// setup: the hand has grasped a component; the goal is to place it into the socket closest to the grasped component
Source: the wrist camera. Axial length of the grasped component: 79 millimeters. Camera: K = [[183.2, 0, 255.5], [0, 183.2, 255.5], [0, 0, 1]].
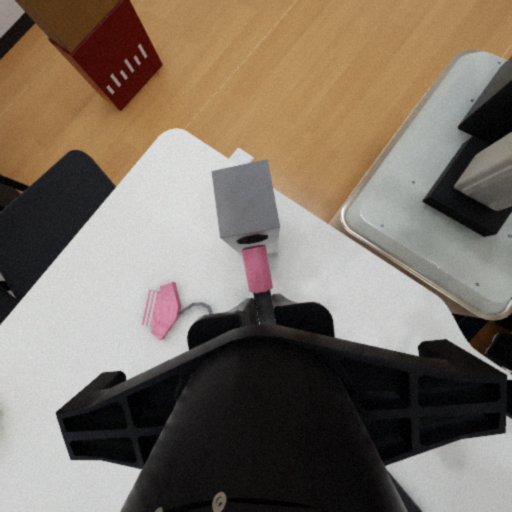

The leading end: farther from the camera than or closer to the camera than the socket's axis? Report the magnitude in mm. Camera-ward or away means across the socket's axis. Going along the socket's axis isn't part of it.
Can't tell exactly from this view: somewhere between 1 mm closer and 12 mm farther. I'd look again from closer, or from another side.

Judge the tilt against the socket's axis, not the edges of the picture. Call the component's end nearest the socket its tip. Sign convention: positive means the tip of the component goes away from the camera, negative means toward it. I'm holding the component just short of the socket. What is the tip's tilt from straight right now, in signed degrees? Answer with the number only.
-16

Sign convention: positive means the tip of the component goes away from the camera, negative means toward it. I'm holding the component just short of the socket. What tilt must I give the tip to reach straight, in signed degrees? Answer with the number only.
16
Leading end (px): (253, 246)
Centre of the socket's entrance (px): (252, 239)
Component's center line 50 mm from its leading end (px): (264, 306)
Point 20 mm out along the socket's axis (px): (256, 265)
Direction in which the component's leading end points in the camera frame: [-0.18, -0.98, -0.12]
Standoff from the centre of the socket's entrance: 4 mm
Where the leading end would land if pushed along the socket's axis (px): (252, 241)
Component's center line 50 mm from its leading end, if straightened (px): (264, 312)
